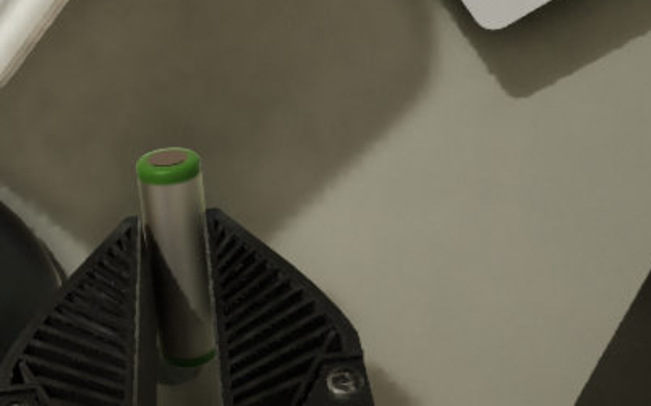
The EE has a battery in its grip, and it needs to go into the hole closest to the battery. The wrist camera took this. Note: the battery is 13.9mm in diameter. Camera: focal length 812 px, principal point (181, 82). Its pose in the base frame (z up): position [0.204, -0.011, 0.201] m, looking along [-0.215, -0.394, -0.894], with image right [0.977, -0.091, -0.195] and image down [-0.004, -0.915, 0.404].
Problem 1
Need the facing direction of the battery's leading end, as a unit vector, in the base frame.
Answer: [0.04, -0.99, 0.11]
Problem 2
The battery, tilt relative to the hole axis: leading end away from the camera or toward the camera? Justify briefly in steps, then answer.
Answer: If it were straight, the battery would be seen about 48° from end-on
It's seen about 55° from end-on
Its rear end leans 55 - 48 = 7° away from the camera, so its leading end points toward the camera
=> toward
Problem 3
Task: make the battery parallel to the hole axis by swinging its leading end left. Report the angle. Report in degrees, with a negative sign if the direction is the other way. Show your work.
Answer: Leading end at (190, 355)
50 mm back along its center line: (167, 158)
If it were straight, that would be at (172, 170)
The difference has a component of 3.6 px left
At about 4.68 px/mm, that's 3.6 / 4.68 = 0.8 mm
Its rear end leans asin(0.8 / 50) = 1° that way, so its leading end points right
=> +1
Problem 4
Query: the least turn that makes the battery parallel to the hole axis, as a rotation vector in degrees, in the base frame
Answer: [7, 0, -3]
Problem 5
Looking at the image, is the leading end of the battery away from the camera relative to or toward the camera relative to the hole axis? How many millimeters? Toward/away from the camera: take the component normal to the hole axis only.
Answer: toward, 6.5 mm
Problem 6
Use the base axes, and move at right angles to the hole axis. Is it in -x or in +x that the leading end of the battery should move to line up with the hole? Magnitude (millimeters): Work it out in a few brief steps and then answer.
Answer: Move right ≈ -4.2 mm, along [0.96, -0.01, -0.26]
Move away from the camera ≈ 6.5 mm, along [-0.26, 0.00, -0.96]
x: -4.2 × 0.96 + 6.5 × -0.26 = -5.7 mm
=> -x, 5.7 mm
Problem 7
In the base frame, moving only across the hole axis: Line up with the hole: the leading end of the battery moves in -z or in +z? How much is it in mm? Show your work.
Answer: Move right ≈ -4.2 mm, along [0.96, -0.01, -0.26]
Move away from the camera ≈ 6.5 mm, along [-0.26, 0.00, -0.96]
z: -4.2 × -0.26 + 6.5 × -0.96 = -5.1 mm
=> -z, 5.1 mm
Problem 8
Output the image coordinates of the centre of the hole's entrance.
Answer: (173, 363)
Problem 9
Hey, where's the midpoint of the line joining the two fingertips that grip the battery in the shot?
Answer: (178, 260)
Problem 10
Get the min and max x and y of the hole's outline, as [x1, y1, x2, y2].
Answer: [143, 342, 203, 385]
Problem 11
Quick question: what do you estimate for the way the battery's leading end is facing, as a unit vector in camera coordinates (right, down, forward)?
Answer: [0.10, 0.95, 0.28]
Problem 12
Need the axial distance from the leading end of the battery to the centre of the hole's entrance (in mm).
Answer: 7.5 mm
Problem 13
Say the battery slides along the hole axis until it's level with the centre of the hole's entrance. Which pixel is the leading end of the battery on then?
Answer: (192, 380)
